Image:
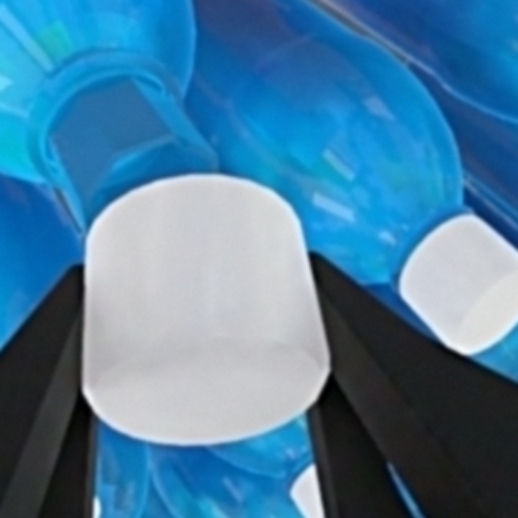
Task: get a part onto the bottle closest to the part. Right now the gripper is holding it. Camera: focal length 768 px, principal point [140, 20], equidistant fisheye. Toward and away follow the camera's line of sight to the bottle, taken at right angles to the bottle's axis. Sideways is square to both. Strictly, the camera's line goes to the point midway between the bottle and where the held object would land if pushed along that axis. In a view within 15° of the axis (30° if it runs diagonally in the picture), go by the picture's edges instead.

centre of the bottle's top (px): [153, 201]
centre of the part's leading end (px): [194, 250]
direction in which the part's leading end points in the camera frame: [-0.03, -0.55, 0.83]
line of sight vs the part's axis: 50.9°
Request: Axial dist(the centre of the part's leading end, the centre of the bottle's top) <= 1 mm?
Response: no
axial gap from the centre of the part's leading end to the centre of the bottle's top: 17.7 mm
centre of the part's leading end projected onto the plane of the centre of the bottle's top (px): [150, 183]
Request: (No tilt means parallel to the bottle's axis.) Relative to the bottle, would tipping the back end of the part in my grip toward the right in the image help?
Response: Yes
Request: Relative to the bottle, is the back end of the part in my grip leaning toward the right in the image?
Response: No
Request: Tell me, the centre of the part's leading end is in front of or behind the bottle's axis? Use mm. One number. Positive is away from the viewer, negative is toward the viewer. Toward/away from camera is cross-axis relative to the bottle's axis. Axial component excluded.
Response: -3.6
